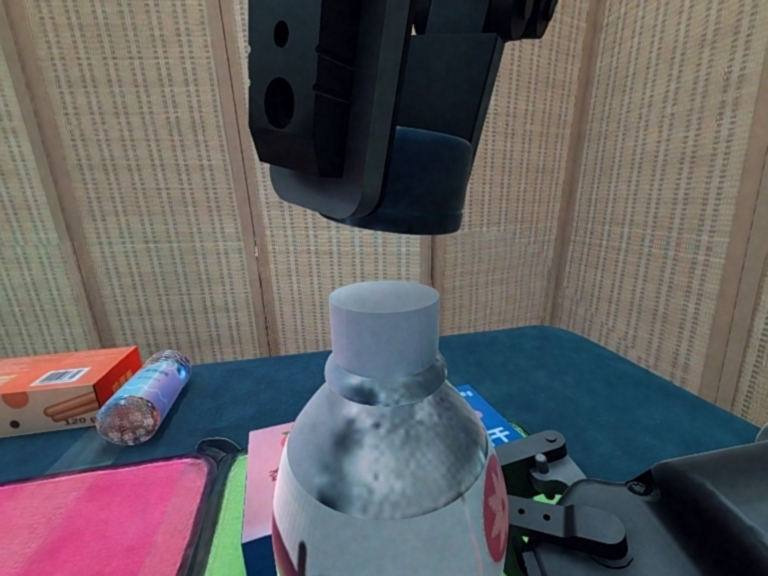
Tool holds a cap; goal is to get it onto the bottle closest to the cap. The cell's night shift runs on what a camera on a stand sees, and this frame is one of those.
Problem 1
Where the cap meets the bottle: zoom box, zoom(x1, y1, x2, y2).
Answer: zoom(250, 120, 520, 390)
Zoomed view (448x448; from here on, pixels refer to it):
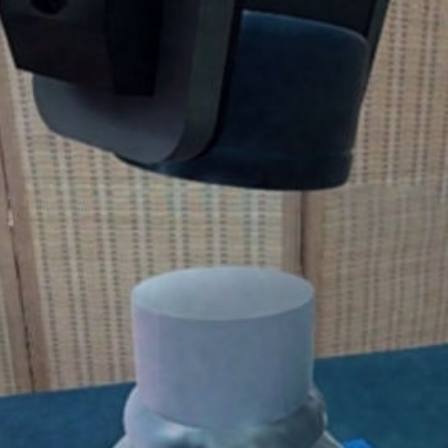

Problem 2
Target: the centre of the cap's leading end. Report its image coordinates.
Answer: (230, 165)

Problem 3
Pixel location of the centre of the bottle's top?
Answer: (222, 287)

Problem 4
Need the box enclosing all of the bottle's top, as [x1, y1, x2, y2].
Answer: [130, 265, 314, 318]

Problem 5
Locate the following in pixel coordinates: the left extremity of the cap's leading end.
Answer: (114, 152)

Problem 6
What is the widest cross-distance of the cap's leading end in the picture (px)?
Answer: 237

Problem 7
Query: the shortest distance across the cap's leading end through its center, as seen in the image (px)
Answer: 37

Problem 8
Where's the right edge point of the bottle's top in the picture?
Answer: (314, 287)

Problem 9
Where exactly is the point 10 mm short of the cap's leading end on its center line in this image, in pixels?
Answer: (240, 88)

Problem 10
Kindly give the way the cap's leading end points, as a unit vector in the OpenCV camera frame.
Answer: [-0.12, 0.93, 0.35]

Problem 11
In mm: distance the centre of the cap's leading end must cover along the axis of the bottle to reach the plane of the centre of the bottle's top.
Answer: 17.8 mm

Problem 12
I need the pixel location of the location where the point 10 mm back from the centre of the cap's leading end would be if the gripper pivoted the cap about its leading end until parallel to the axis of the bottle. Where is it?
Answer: (230, 88)

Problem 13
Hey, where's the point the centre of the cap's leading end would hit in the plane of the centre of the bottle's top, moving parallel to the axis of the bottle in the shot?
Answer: (231, 290)

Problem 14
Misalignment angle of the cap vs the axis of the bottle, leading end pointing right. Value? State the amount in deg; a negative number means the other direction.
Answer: -7

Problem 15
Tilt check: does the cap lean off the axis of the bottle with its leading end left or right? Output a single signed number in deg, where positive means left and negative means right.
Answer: 7

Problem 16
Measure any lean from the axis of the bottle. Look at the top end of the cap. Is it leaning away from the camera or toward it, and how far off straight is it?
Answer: Toward the camera, 5 degrees

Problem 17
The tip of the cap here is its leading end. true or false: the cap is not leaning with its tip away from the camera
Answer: false
